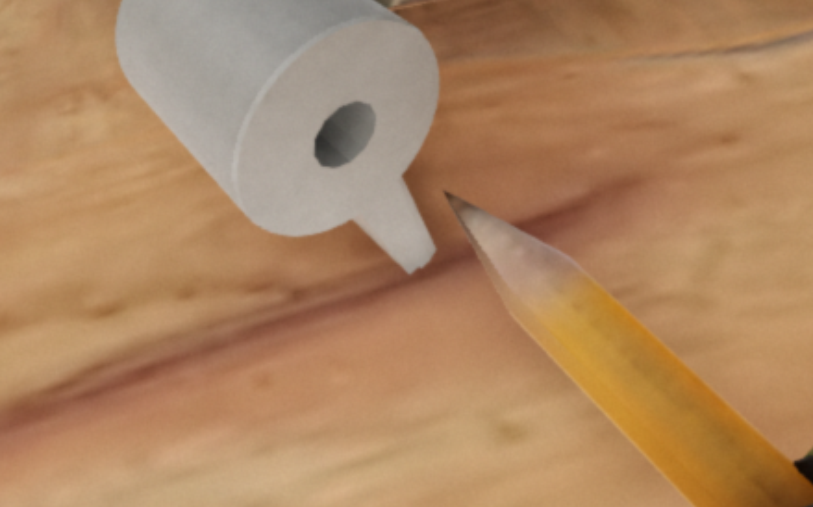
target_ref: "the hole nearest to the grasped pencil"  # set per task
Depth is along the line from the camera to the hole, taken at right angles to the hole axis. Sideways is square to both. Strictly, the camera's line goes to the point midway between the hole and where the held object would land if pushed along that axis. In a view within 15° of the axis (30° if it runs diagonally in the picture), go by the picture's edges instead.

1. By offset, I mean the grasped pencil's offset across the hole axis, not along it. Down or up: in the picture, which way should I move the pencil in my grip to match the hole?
down
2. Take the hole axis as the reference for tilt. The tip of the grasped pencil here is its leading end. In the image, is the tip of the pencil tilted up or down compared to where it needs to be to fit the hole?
up
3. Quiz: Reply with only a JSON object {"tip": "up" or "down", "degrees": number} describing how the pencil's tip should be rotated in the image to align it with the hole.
{"tip": "down", "degrees": 4.6}
